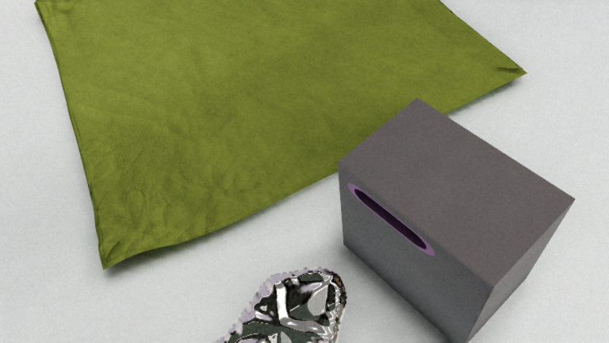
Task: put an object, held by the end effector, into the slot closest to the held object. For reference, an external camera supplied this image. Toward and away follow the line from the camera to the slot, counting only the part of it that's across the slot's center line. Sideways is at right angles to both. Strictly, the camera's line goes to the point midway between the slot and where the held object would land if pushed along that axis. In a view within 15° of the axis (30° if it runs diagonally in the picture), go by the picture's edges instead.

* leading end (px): (337, 275)
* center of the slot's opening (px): (388, 217)
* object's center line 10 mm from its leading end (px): (310, 301)
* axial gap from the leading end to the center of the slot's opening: 22.2 mm
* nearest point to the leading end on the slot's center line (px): (332, 268)
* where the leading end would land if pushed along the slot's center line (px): (394, 223)
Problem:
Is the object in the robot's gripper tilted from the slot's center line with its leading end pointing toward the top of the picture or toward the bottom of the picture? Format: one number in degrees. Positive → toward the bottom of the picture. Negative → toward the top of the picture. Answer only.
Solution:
-1
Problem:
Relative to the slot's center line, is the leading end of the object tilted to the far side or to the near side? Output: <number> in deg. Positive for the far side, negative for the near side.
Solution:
-1
